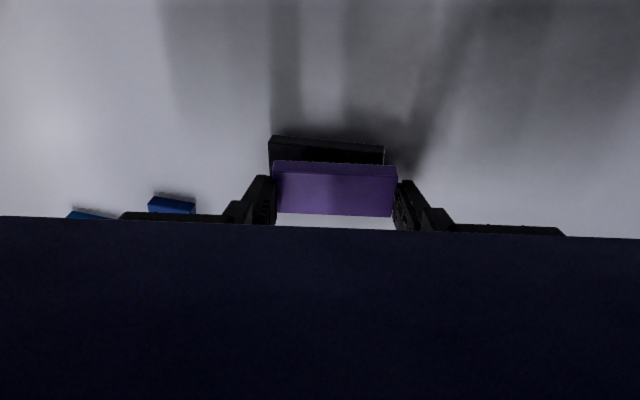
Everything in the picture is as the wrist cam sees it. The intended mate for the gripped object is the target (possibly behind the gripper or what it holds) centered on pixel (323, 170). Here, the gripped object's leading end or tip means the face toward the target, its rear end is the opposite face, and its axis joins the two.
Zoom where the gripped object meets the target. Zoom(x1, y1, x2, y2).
zoom(220, 50, 480, 310)
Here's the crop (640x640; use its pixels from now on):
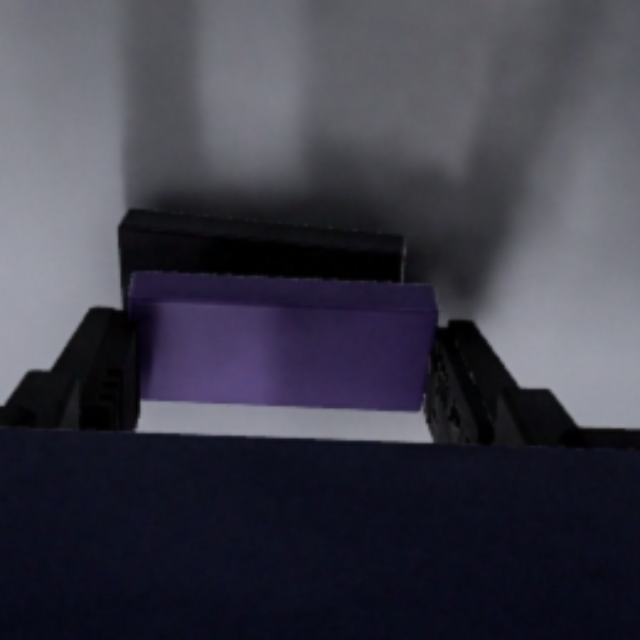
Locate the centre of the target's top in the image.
[255, 297]
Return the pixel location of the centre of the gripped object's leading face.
[280, 328]
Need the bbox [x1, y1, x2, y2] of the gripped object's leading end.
[132, 268, 436, 384]
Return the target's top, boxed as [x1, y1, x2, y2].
[113, 224, 404, 367]
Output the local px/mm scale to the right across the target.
6.6
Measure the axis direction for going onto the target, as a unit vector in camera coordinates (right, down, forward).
[0.19, -0.57, 0.80]
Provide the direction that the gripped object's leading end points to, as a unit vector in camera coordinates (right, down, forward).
[0.02, -0.66, 0.75]
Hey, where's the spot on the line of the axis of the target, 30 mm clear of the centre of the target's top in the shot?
[213, 414]
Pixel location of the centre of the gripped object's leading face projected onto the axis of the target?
[246, 321]
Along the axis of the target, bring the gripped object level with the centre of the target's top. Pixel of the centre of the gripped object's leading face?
[288, 303]
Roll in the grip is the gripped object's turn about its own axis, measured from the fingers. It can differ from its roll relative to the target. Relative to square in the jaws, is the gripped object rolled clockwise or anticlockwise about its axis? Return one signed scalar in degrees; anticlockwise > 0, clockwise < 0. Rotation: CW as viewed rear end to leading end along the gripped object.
-1
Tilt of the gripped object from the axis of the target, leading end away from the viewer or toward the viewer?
toward
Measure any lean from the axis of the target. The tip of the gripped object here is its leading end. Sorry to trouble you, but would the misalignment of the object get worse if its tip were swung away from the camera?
No
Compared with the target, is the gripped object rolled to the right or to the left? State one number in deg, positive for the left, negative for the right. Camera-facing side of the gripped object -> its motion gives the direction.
-3
